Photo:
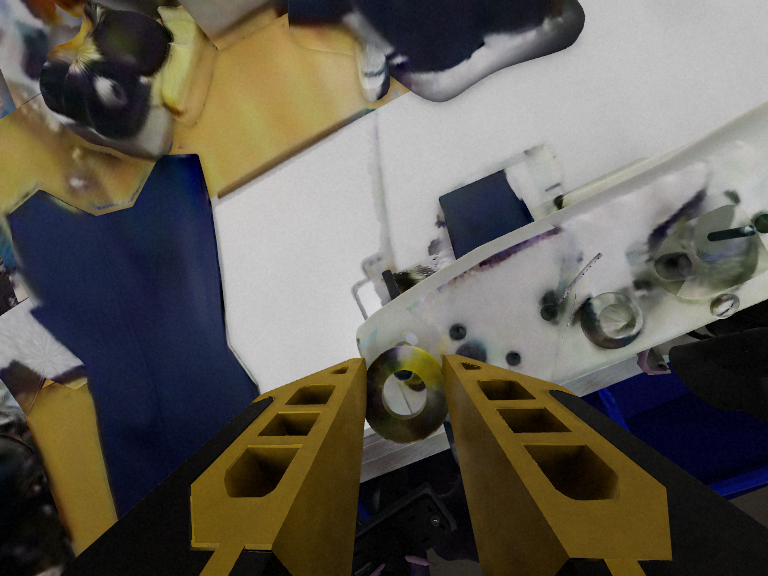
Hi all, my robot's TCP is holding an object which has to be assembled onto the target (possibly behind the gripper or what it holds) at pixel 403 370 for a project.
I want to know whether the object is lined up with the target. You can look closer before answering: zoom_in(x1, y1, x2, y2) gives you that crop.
zoom_in(330, 320, 480, 470)
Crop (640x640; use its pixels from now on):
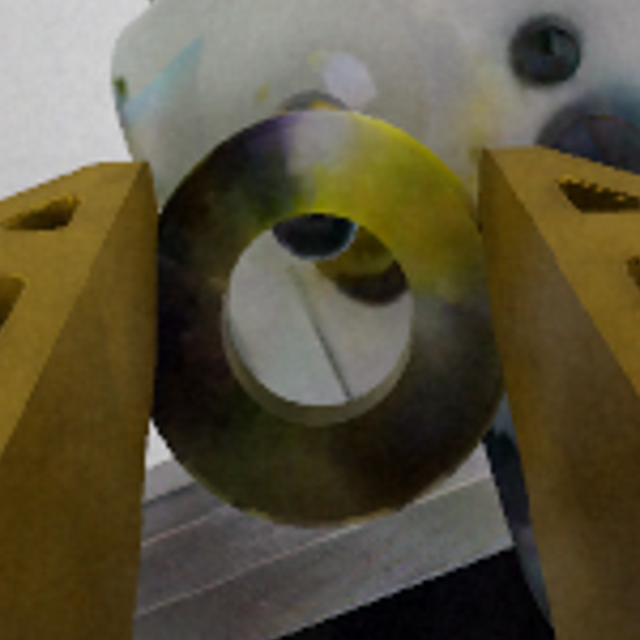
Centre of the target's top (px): (313, 217)
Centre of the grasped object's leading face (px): (314, 301)
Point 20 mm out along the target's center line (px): (312, 287)
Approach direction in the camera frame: [0.09, 0.00, 1.00]
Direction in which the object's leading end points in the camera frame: [0.09, 0.19, 0.98]
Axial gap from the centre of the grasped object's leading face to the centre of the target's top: 24 mm
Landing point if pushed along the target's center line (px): (315, 215)
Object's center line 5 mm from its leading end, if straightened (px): (314, 325)
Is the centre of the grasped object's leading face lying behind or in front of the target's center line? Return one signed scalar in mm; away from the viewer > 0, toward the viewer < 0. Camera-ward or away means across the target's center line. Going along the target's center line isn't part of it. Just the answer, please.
0
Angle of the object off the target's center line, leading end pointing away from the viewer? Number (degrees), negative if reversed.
11
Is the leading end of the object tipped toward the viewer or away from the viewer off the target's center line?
Away
